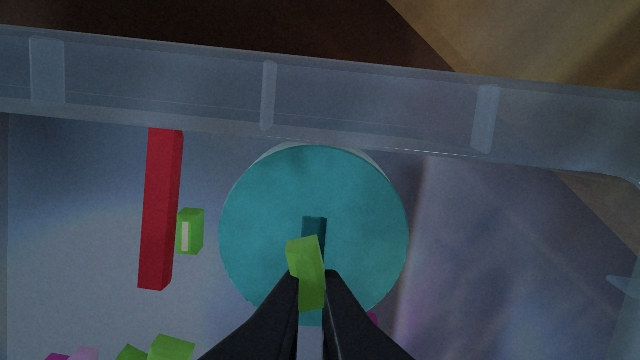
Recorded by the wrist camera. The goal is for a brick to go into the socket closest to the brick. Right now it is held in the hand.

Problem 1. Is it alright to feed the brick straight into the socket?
No. Swing the brick's rear end 6 degrees to the far side, pivoting on its leading end. Turn it 17 degrees clockwise, as seen from its rear end. Move the brick 1 mm right and 5 mm to the far side. Then slide it straight in.
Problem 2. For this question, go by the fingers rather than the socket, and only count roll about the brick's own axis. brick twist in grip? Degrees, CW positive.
-15°
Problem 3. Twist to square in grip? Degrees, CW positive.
+15°
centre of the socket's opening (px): [313, 240]
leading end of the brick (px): [308, 266]
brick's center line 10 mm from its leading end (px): [307, 278]
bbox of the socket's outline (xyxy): [299, 215, 327, 263]
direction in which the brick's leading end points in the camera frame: [-0.01, -0.10, 0.99]
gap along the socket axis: 35 mm
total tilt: 6 degrees
